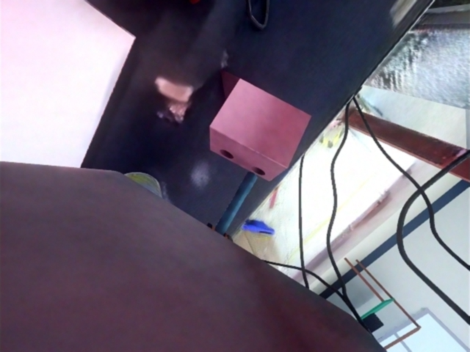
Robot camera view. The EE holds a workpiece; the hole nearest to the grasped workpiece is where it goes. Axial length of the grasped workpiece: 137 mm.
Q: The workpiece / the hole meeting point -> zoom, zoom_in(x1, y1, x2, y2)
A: zoom_in(200, 140, 300, 240)
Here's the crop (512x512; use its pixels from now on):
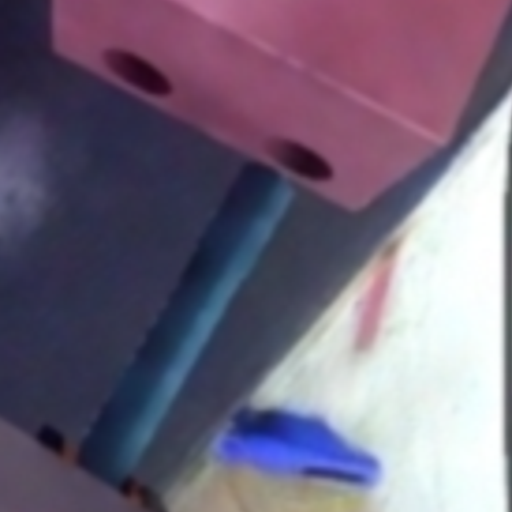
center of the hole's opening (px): (296, 158)
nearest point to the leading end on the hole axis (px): (284, 182)
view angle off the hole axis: 69.6°
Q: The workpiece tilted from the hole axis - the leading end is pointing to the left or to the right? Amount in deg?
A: 3.1° right
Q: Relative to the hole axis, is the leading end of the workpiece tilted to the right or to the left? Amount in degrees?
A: 3.1° right
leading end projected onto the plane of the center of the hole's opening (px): (282, 151)
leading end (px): (270, 175)
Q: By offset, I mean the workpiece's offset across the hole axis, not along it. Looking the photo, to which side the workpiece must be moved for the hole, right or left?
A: Right
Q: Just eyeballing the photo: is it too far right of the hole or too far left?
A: It's too far left.
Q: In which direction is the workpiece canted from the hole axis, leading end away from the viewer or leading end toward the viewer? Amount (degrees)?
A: 4.9° away
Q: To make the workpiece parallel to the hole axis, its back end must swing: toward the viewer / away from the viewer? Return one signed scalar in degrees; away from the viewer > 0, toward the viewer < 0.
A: 4.9
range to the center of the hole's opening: 18.7 cm
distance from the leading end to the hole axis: 3.0 mm
